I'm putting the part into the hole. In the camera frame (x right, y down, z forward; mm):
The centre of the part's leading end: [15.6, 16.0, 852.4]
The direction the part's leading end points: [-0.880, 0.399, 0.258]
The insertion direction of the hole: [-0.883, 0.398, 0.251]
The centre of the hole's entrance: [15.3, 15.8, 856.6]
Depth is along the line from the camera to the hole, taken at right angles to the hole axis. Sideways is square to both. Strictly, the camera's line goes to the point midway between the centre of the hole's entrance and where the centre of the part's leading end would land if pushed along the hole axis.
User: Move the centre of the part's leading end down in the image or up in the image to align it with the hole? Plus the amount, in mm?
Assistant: Up, 0.4 mm
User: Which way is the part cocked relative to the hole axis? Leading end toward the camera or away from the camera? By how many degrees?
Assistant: 0°
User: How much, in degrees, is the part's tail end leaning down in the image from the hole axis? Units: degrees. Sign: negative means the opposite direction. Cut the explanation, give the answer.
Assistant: 0
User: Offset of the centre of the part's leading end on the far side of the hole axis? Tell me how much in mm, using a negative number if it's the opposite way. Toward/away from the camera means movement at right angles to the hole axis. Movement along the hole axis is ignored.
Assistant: -4.0
